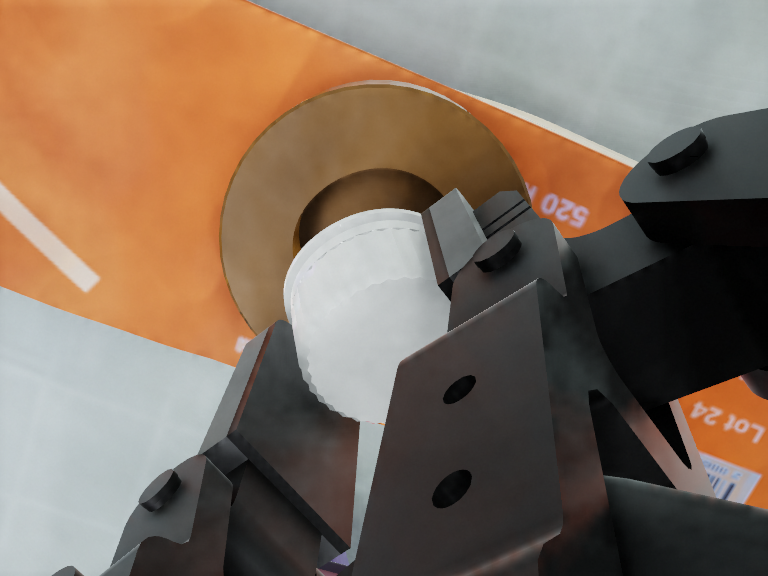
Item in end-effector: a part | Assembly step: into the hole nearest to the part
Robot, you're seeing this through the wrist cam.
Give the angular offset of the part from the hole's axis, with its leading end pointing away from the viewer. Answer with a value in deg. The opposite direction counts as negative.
-11.4
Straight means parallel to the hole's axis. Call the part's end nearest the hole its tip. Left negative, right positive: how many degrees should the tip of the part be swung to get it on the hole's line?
8.7°
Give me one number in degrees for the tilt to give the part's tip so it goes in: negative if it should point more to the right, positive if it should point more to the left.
-8.7°
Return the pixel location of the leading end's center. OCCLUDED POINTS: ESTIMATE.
(377, 290)
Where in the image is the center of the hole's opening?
(377, 248)
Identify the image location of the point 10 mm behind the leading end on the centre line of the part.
(385, 321)
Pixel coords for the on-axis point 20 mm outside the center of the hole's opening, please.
(375, 277)
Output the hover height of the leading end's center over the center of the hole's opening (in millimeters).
26
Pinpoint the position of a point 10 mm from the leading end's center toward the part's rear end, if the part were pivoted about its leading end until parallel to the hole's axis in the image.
(376, 310)
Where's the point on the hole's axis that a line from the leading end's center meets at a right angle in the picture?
(374, 288)
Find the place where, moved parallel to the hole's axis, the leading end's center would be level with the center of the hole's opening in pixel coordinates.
(379, 249)
